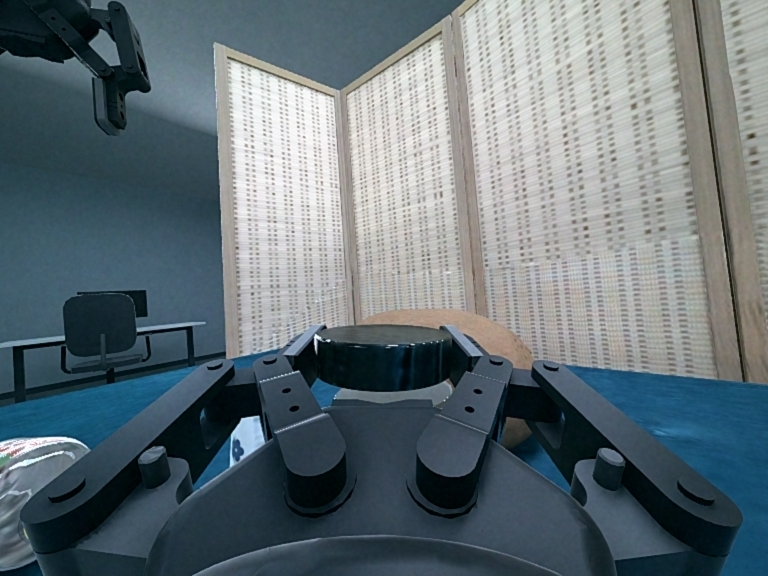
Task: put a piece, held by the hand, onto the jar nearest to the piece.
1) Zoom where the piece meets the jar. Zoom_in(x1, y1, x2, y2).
zoom_in(260, 220, 510, 470)
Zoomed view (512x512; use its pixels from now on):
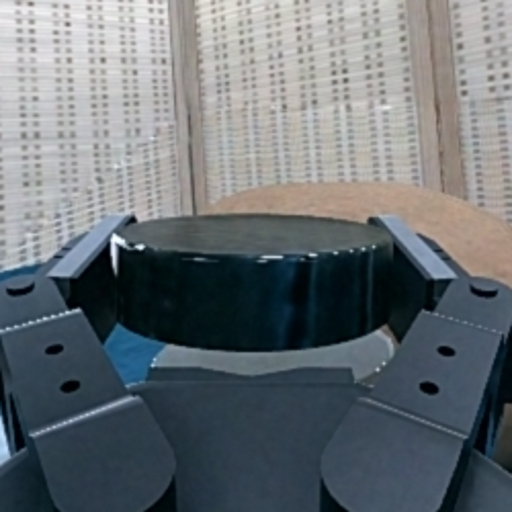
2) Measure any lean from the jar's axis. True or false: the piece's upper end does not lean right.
false
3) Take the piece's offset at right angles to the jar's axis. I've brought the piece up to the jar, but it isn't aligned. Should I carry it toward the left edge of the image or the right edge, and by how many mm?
The right edge, 3.9 mm
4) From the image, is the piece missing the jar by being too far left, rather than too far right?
Yes
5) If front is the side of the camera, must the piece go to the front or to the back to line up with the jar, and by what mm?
To the back, 2.9 mm.
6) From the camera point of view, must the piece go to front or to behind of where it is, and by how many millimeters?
To behind, 2.9 mm
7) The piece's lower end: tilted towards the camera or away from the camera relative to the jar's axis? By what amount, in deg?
1 deg away
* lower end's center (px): [251, 302]
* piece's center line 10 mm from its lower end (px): [252, 260]
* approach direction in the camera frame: [0.09, 1.00, -0.03]
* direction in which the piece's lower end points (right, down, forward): [-0.01, 1.00, -0.01]
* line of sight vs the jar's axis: 71 deg
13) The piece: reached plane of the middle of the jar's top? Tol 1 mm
no
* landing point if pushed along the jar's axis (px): [256, 352]
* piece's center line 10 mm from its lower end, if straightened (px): [248, 260]
